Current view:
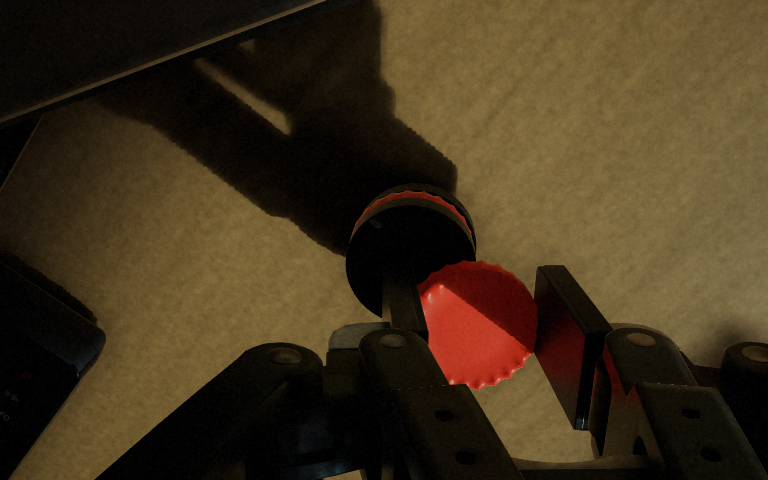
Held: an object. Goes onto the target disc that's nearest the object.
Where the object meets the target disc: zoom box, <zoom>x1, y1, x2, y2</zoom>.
<zoom>210, 100, 590, 480</zoom>
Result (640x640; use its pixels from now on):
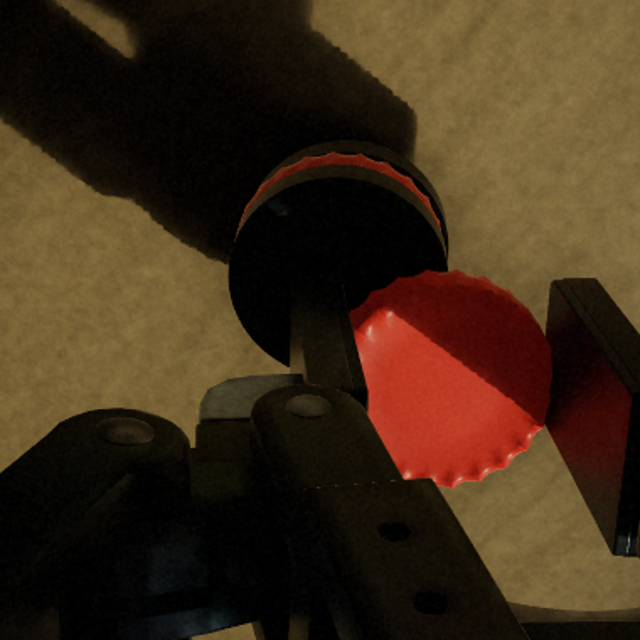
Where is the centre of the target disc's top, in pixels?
(337, 282)
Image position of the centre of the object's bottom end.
(435, 370)
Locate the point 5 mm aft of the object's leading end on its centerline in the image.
(441, 386)
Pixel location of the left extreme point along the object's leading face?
(325, 373)
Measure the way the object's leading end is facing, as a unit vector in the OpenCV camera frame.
[-0.05, -0.34, 0.94]
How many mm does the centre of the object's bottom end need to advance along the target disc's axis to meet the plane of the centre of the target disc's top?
4.2 mm
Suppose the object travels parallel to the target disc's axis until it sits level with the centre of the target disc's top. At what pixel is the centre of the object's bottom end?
(435, 357)
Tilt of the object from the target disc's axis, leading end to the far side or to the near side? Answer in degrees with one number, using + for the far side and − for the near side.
2.4
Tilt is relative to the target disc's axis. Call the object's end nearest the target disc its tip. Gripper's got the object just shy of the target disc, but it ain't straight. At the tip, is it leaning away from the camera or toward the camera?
Away
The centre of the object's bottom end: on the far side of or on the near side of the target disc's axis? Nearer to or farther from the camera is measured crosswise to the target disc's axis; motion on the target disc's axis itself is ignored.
far side
